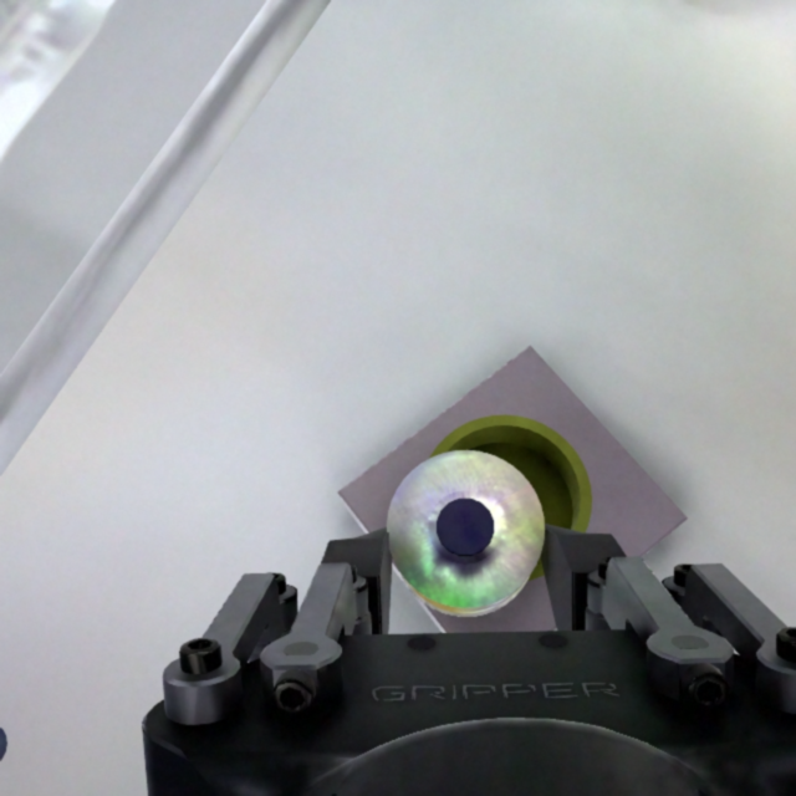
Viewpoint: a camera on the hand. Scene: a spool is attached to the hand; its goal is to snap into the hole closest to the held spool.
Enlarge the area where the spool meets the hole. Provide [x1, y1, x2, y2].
[230, 316, 710, 796]
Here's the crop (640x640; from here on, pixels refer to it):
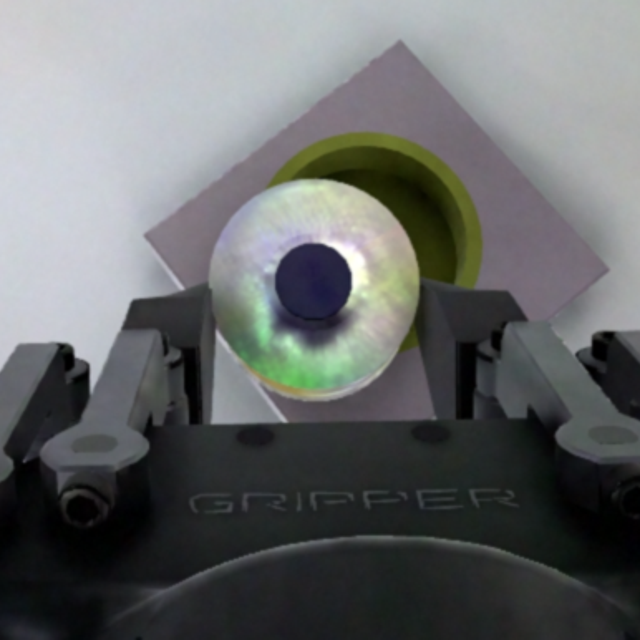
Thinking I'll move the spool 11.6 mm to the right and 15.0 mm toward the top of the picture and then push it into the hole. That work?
Yes. It's already straight, so go ahead.
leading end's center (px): (313, 305)
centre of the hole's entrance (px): (366, 240)
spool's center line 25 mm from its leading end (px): (313, 284)
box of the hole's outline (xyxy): [267, 145, 467, 340]
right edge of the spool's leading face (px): (407, 304)
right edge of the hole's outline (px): (467, 239)
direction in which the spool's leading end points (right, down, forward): [0.07, 0.31, 0.95]
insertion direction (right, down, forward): [0.06, 0.33, 0.94]
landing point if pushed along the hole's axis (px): (312, 312)
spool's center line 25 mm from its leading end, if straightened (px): (314, 280)
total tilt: 1°
